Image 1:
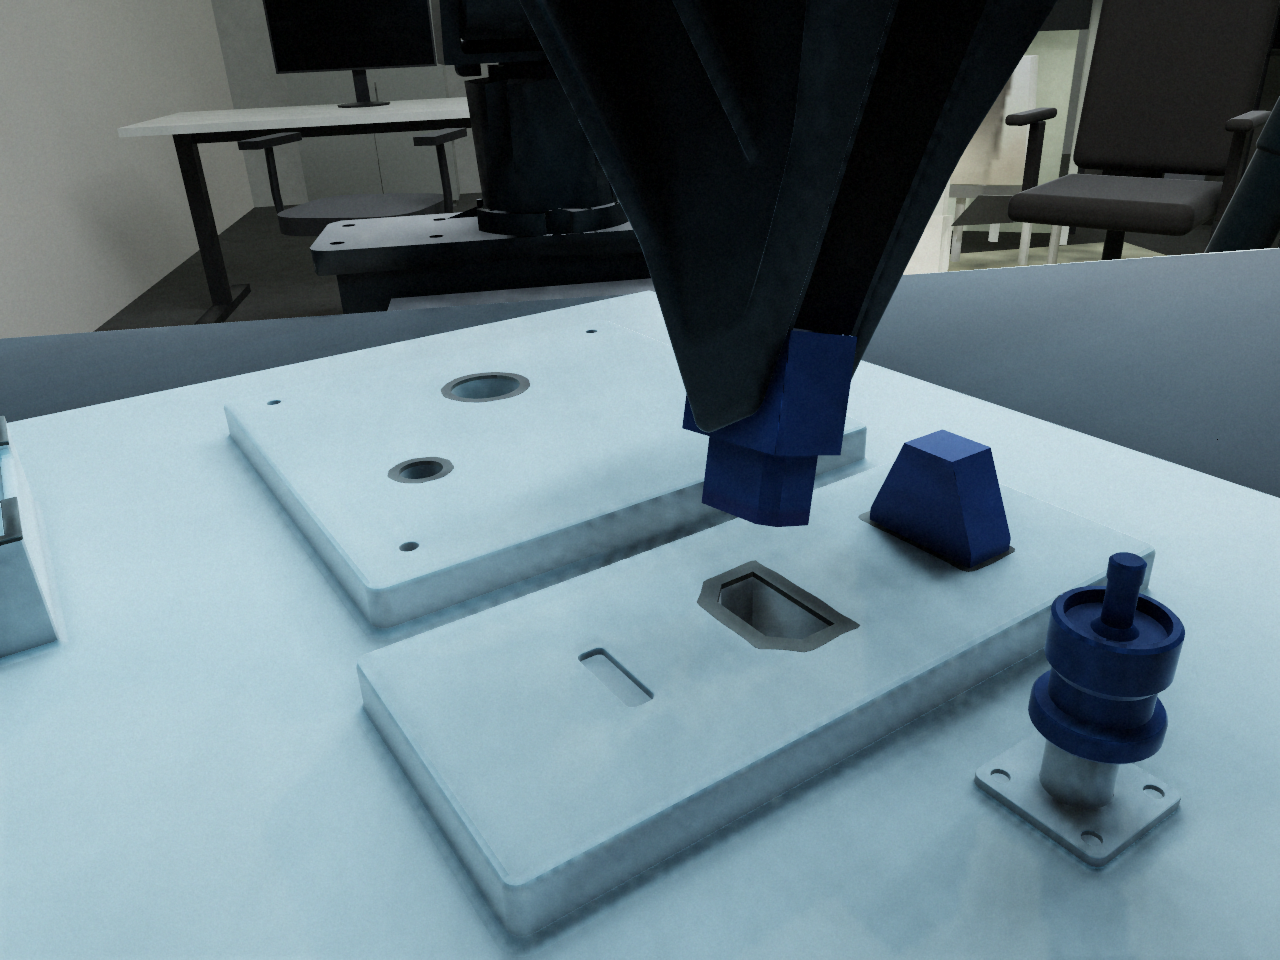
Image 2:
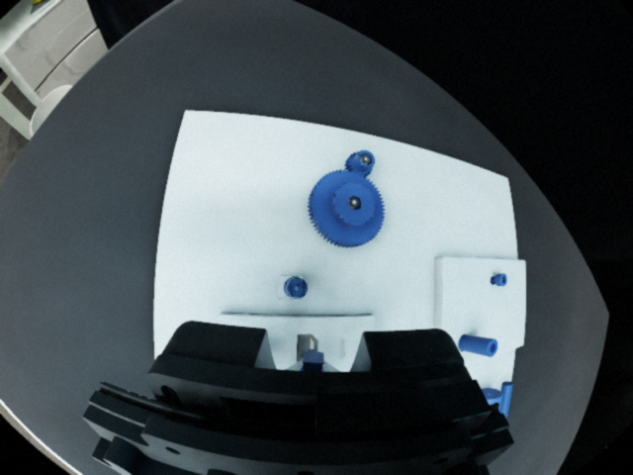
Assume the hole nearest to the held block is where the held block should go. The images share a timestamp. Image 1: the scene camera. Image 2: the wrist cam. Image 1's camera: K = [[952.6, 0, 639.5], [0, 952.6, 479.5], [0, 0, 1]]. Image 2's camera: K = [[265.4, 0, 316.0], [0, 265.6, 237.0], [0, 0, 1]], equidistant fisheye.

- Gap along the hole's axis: 14.6 mm
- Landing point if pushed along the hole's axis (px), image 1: [748, 598]
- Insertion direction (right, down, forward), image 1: [0.04, 0.90, 0.43]
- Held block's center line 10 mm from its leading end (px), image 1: [758, 444]
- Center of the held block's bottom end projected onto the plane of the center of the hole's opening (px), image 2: [308, 354]
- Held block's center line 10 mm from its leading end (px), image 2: [312, 366]
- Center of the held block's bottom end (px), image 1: [749, 512]
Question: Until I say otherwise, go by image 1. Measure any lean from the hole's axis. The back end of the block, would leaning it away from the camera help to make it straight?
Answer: No
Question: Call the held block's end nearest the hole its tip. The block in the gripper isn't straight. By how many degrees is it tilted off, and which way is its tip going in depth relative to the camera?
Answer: 15.4°, tip toward the camera
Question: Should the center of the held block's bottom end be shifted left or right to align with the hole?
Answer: Right
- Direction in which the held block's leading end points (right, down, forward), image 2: [0.00, 0.05, 1.00]
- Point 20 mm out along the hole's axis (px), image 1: [768, 486]
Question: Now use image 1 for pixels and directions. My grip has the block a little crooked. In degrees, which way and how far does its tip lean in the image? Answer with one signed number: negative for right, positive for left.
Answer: 6.6°
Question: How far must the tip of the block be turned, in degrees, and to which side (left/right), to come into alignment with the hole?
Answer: 6.6 degrees, right
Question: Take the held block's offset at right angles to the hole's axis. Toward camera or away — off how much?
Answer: 2.4 mm away from the camera.
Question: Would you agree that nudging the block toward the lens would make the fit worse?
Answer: No
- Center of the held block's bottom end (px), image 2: [313, 360]
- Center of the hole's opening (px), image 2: [307, 350]
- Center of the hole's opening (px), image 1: [766, 607]
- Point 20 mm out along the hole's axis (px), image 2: [314, 357]
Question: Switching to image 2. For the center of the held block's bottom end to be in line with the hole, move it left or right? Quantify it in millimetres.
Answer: 0.5 mm left
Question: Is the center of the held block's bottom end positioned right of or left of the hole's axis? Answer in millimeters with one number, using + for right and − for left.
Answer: 0.5
